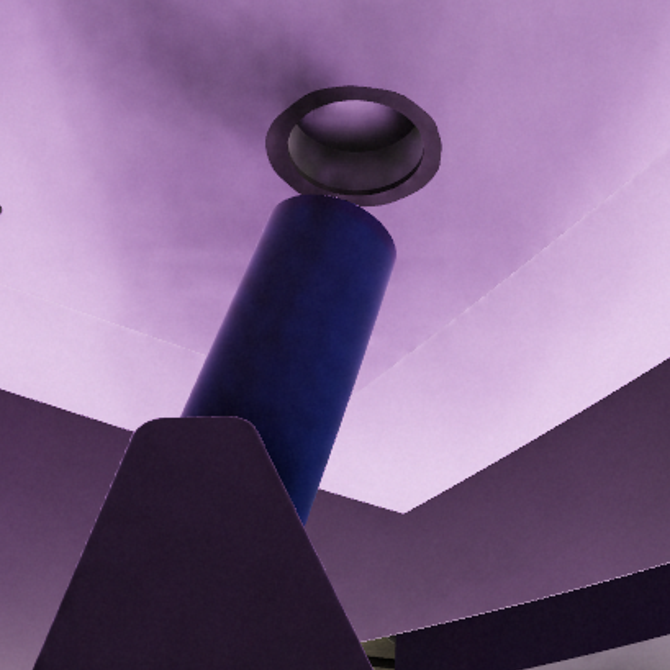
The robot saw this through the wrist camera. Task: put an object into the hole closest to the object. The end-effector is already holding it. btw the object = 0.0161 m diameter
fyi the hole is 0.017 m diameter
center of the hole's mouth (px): (355, 150)
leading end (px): (332, 239)
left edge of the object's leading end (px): (268, 225)
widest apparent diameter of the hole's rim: 136 px
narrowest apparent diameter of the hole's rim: 94 px
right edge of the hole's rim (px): (424, 152)
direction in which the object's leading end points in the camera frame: [0.35, -0.78, 0.52]
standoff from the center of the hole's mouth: 12.4 mm
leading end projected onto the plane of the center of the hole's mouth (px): (334, 163)
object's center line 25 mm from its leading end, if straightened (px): (324, 424)
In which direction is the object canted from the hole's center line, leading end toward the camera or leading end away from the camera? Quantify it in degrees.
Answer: away, 2 degrees
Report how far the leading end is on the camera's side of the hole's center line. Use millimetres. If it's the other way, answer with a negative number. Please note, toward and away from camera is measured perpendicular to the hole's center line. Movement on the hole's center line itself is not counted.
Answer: -2.5
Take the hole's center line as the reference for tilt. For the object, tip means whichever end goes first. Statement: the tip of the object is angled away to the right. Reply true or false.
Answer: true
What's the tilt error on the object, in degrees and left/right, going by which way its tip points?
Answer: 15° right
